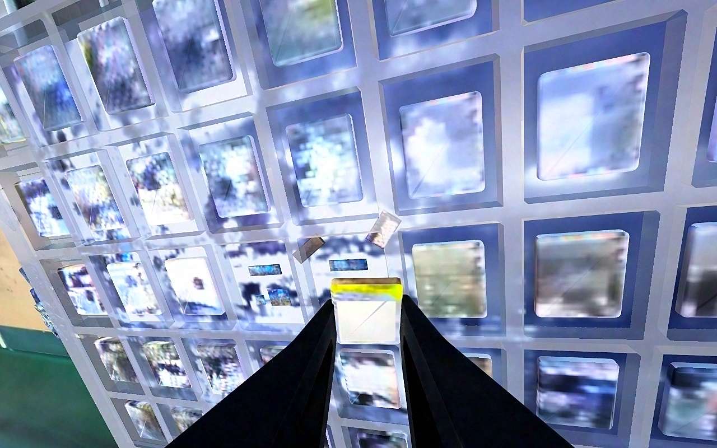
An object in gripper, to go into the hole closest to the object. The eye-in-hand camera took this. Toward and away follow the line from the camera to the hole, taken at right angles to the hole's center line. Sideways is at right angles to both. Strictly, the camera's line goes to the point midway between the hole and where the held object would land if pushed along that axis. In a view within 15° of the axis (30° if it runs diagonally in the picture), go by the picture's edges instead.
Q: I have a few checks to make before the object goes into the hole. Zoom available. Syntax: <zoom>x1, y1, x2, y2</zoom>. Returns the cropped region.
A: <zoom>280, 200, 500, 420</zoom>
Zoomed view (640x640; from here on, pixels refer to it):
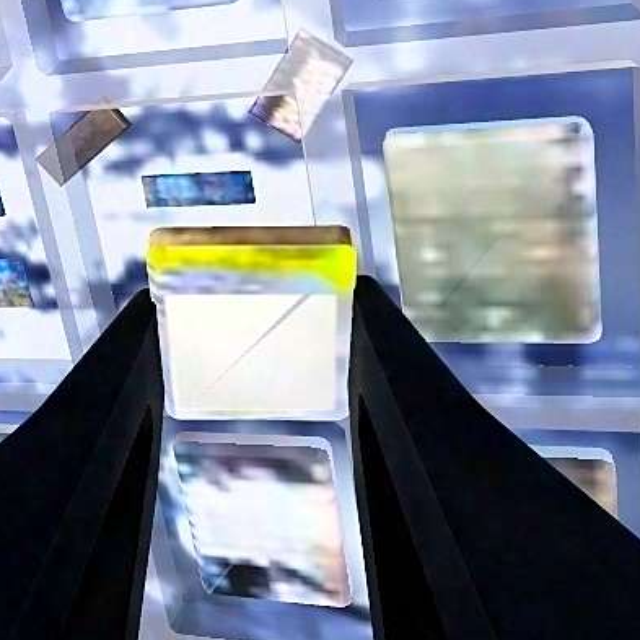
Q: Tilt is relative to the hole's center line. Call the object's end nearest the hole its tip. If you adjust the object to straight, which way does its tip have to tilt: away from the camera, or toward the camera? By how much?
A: Away from the camera, 7.0 degrees
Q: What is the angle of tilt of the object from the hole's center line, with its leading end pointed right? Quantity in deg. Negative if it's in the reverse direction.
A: -14.3
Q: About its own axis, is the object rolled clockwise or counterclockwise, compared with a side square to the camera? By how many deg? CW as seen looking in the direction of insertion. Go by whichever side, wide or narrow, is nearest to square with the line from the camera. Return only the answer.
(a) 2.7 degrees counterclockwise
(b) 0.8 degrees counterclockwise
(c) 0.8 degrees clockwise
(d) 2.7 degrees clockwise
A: a
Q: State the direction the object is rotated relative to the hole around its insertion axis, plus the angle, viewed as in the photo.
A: clockwise, 8.3°
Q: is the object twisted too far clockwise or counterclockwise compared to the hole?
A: clockwise
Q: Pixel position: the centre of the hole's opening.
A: [194, 253]
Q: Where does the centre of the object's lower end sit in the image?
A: [254, 313]
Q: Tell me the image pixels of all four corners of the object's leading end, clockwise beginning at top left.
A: [148, 223], [353, 220], [347, 392], [170, 392]
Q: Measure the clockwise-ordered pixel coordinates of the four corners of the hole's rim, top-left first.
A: [47, 113], [295, 93], [339, 390], [111, 385]
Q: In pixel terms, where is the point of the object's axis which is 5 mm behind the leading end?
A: [254, 341]
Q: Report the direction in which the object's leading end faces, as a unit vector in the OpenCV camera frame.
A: [0.04, -0.49, 0.87]
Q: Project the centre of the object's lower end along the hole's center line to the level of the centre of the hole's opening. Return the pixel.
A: [262, 290]
